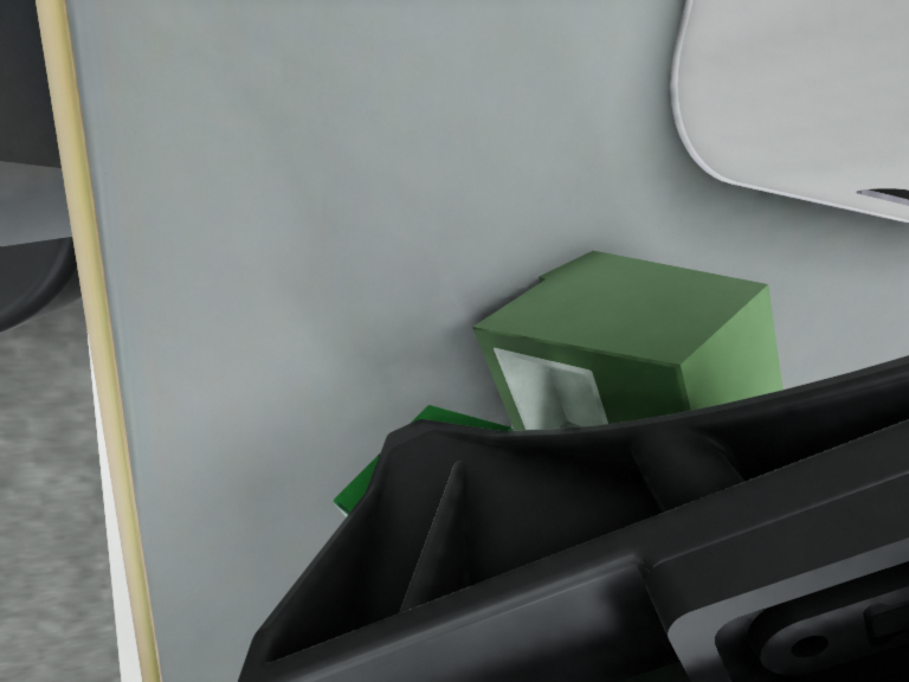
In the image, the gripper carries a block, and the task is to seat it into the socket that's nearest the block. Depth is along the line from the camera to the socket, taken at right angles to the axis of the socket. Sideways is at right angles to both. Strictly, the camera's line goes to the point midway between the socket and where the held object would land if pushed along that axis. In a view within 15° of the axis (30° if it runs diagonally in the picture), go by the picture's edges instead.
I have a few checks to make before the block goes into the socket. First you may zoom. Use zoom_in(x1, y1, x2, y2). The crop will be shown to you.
zoom_in(410, 260, 780, 630)
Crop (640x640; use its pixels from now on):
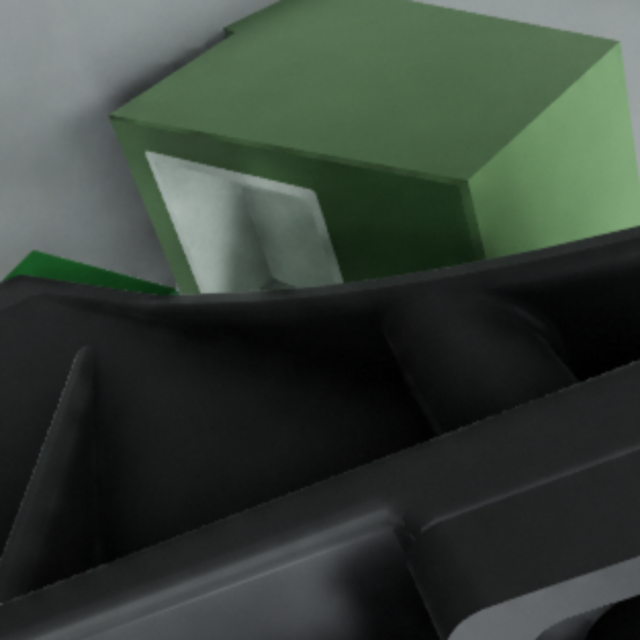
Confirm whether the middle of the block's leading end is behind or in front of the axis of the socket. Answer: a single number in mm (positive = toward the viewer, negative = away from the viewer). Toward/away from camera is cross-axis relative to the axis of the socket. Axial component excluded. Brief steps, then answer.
Leading end at x=150, y=349, socket at x=256, y=272
Gap along the axis ≈ 23.3 mm
Pushed straight in, it lands at x=244, y=271
Its miss has a component of 8.3 px away from the viewer
Scale that way ≈ 2.61 px/mm
Offset = 8.3 / 2.61 = 3.2 mm
Final answer: -3.2
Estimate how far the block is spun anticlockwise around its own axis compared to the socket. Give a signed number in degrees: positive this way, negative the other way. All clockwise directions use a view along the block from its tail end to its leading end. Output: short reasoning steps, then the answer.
Across its leading end, its midline runs from x=96, y=264 to x=198, y=424
Matched to the socket, that would run from x=99, y=265 to x=196, y=423
So it's rolled about 2° anticlockwise
Final answer: 2
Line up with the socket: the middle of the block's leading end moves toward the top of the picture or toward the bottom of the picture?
down
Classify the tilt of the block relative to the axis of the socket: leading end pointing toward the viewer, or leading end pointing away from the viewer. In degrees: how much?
away, 1°
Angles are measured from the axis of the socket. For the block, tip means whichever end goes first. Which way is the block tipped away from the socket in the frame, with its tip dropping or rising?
rising
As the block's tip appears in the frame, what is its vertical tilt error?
Tip tilted up
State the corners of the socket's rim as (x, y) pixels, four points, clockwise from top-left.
x=153, y=160, x=308, y=199, x=371, y=398, x=218, y=324
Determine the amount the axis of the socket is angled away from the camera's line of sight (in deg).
62°
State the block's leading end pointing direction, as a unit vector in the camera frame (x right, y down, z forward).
[0.65, -0.61, 0.45]
